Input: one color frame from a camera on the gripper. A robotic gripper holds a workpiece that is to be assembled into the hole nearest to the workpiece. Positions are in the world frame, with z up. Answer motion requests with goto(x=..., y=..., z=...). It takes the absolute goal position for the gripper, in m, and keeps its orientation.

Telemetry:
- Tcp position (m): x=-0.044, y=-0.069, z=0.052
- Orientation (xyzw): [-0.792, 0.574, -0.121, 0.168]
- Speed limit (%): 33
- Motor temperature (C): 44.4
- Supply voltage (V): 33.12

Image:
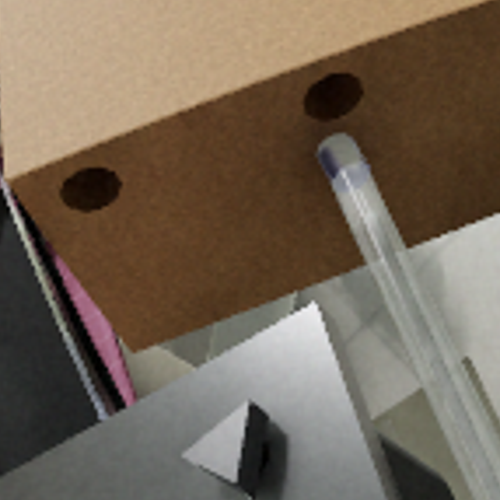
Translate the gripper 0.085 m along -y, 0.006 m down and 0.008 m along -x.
goto(x=-0.052, y=-0.154, z=0.046)
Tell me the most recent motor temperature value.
44.4 C
